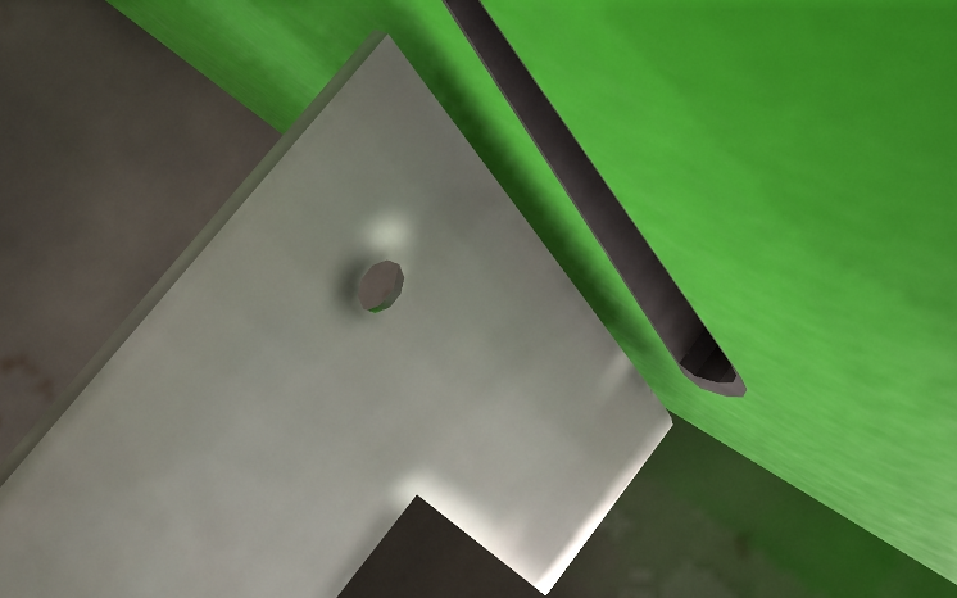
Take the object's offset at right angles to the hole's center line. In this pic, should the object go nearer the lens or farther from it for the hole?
Nearer
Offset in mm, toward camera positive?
-11.6 mm
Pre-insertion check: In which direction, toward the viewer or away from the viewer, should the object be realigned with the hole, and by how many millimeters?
Toward the viewer, 11.6 mm
